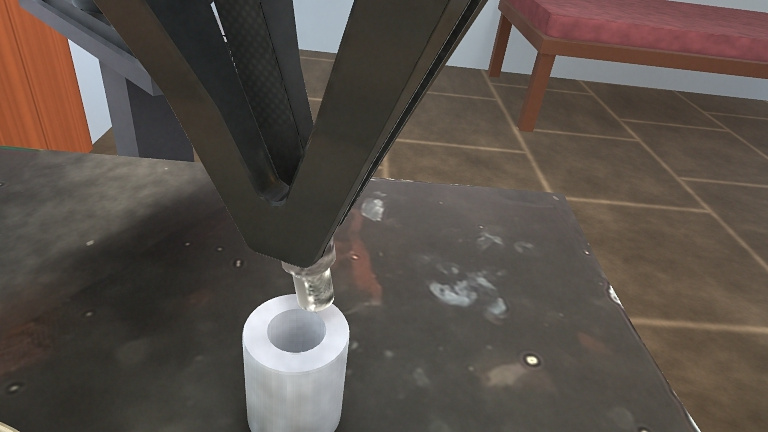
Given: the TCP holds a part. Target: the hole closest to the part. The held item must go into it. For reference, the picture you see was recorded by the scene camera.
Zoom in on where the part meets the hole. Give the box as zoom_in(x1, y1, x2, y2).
zoom_in(220, 210, 390, 380)
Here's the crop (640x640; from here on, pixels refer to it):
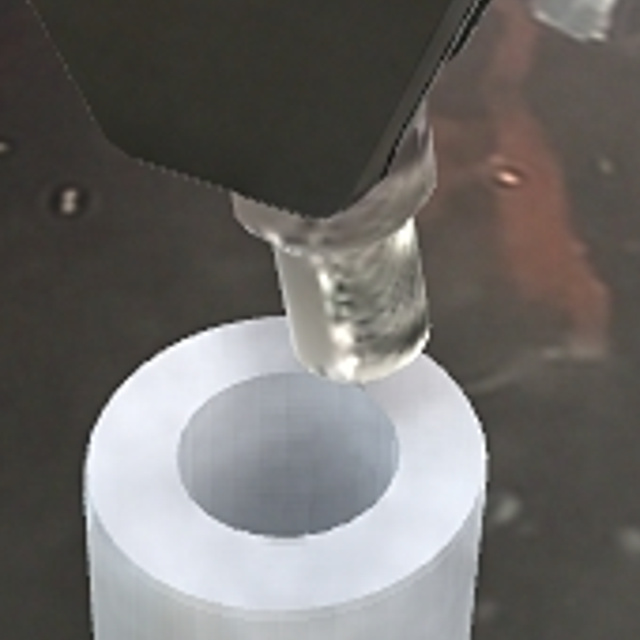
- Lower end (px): (362, 341)
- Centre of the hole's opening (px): (289, 450)
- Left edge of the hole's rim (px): (176, 450)
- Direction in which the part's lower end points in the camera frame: [0.08, 0.87, 0.48]
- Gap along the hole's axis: 3.3 mm
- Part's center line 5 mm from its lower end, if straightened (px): (366, 280)
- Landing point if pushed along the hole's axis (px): (360, 380)
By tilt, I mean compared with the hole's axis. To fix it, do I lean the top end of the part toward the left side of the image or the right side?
Right side
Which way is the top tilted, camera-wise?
Away from the camera.
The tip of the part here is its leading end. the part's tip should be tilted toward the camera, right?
no
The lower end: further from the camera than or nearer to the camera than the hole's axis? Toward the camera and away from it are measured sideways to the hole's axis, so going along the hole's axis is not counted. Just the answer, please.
Further
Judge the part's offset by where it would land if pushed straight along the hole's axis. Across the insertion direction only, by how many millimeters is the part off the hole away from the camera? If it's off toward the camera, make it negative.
+6.0 mm
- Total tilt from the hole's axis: 11.8 degrees
